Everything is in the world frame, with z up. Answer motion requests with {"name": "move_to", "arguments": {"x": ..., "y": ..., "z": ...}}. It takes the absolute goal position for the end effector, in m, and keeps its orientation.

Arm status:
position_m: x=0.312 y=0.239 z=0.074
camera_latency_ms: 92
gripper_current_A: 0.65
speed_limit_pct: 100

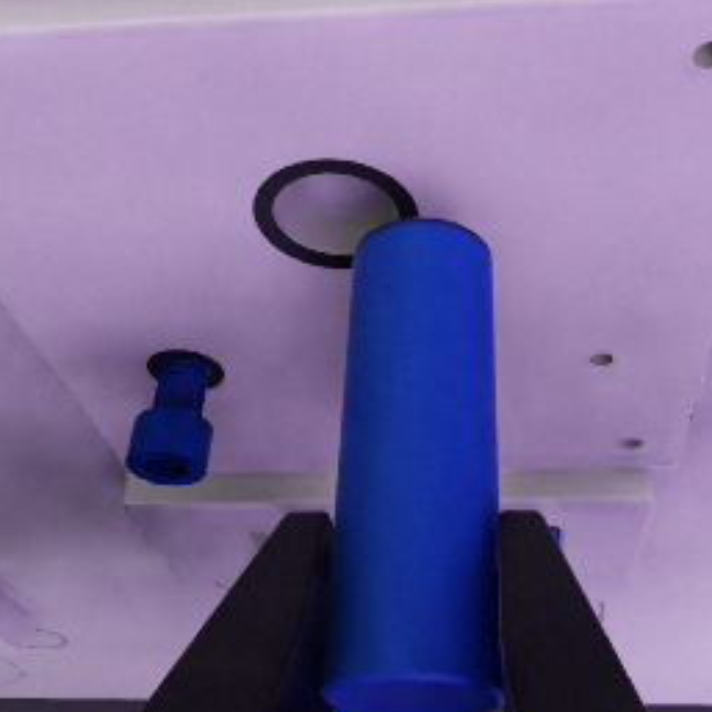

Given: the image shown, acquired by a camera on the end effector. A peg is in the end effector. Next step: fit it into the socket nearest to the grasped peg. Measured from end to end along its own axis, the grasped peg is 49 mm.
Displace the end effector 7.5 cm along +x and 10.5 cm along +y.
{"name": "move_to", "arguments": {"x": 0.387, "y": 0.344, "z": 0.074}}

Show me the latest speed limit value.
100%

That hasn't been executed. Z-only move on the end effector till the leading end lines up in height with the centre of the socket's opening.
{"name": "move_to", "arguments": {"x": 0.312, "y": 0.239, "z": 0.059}}
